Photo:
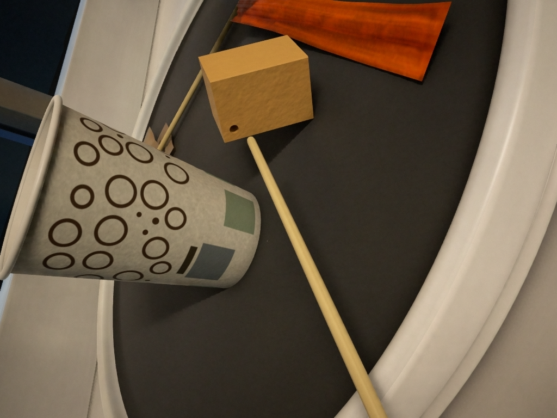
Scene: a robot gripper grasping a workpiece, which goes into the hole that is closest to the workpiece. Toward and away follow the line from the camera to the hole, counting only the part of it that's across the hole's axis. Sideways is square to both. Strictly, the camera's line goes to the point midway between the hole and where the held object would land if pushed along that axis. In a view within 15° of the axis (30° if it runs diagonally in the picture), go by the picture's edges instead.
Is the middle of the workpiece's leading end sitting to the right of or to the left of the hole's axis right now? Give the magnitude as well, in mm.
right, 4.8 mm
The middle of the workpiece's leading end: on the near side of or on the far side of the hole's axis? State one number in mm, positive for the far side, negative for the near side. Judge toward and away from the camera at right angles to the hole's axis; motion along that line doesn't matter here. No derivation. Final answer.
-8.9
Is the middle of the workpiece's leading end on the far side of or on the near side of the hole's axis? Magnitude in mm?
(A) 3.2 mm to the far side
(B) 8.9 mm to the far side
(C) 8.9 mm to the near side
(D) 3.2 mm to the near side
C
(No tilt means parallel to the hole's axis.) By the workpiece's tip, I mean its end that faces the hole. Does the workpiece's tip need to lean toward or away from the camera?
It needs to lean away from the camera.
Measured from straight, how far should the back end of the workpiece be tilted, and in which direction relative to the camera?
10°, toward the camera
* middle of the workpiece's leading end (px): (250, 138)
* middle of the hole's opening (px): (234, 129)
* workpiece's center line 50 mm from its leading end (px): (288, 221)
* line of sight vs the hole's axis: 31 deg
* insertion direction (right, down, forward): [-0.30, -0.60, 0.74]
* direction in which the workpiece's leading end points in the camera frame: [-0.33, -0.72, 0.62]
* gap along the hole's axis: 27.9 mm
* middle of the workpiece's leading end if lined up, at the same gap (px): (247, 158)
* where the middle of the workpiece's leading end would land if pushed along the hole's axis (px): (235, 110)
